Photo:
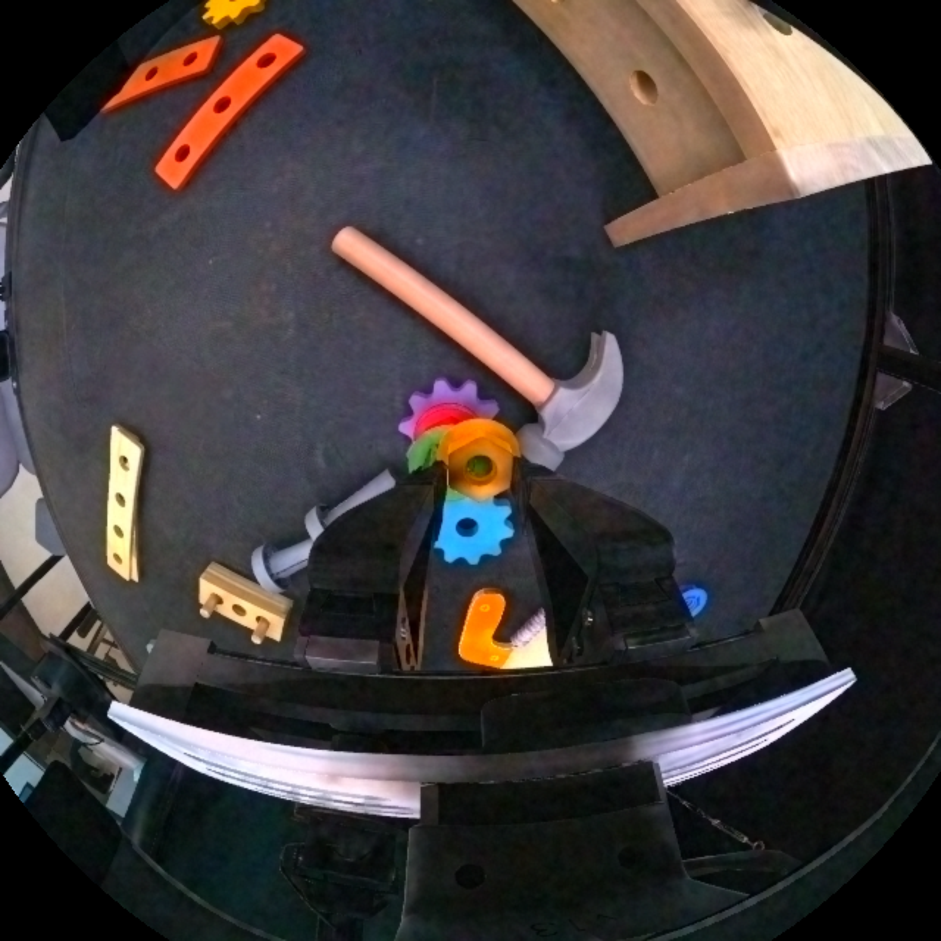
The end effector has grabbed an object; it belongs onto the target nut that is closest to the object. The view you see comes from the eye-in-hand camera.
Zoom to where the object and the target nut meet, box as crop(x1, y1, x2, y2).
crop(360, 290, 620, 550)
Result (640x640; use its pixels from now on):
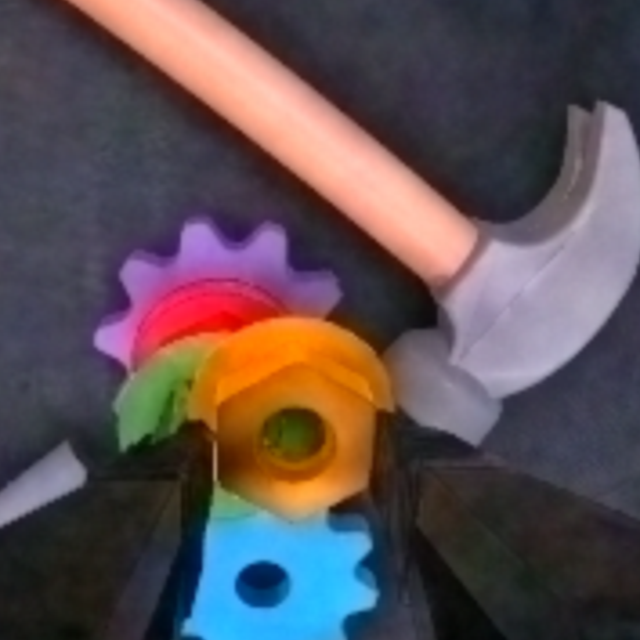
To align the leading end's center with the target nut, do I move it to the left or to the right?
Left
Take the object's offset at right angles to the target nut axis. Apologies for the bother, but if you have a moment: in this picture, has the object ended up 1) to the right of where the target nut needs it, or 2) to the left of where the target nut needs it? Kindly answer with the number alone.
1
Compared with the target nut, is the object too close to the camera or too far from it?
Too close
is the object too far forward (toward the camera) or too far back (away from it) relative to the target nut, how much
too far forward, 4.2 mm
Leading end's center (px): [291, 415]
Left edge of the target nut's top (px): [116, 435]
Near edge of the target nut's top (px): [215, 334]
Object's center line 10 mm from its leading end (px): [294, 439]
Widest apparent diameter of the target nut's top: 203 px
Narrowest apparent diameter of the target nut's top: 187 px
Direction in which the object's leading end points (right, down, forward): [-0.03, -0.41, 0.91]
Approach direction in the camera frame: [-0.02, -0.41, 0.91]
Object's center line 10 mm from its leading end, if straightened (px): [294, 439]
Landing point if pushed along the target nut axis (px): [290, 408]
